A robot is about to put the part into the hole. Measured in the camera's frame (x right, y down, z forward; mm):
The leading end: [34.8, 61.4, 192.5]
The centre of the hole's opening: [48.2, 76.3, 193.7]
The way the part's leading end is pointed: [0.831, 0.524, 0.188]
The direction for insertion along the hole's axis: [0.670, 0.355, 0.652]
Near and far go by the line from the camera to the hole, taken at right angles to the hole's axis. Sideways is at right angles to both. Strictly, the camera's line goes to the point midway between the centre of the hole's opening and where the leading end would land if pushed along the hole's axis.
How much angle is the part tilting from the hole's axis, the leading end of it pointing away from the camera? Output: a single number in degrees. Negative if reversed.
-27
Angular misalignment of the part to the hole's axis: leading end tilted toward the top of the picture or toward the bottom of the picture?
down
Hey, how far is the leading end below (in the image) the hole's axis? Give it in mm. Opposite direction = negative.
-10.7
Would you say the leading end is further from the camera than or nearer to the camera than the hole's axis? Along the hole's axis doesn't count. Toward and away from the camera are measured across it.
further
